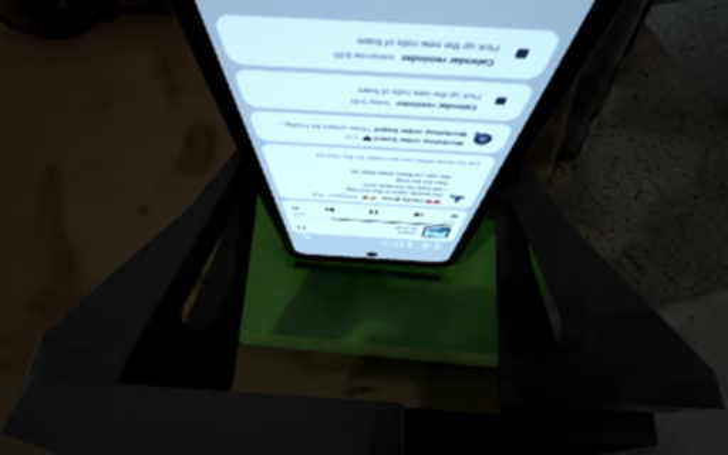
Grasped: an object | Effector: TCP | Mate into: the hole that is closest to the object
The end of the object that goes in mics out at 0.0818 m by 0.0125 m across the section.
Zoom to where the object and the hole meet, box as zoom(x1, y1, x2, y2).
zoom(130, 0, 560, 430)
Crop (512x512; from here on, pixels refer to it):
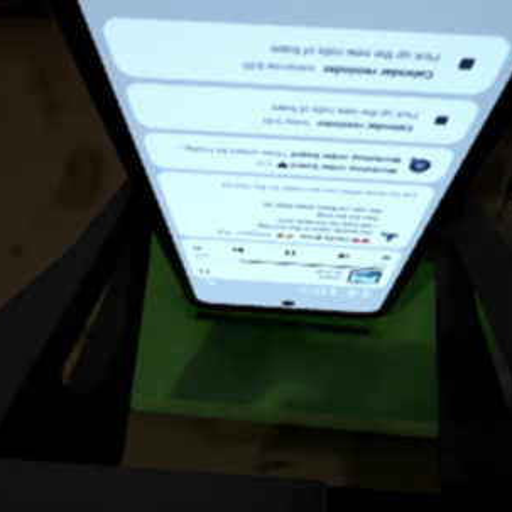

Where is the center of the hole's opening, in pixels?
(287, 312)

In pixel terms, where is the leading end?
(287, 303)

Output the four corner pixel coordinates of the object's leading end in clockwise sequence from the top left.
(207, 285), (370, 295), (370, 322), (204, 311)

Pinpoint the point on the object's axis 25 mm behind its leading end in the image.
(289, 278)

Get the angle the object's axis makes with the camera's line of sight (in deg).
21.1°

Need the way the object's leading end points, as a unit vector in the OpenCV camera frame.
[0.00, 0.42, 0.91]

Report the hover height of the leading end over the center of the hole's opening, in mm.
3 mm

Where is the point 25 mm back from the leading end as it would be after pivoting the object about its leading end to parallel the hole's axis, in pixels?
(293, 279)

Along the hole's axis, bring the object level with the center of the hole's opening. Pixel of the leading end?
(287, 305)

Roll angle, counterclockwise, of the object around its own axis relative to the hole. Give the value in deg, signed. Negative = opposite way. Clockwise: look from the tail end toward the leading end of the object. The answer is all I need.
1.1

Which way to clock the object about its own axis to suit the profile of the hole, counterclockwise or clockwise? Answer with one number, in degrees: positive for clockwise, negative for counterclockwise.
1.1

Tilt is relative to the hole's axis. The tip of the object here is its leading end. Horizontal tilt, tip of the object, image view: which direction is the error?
Right

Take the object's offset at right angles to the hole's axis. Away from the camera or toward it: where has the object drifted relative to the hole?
Away from it

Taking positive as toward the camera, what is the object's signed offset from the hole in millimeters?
-3 mm

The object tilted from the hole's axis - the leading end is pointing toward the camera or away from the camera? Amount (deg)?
Toward, 0.1°
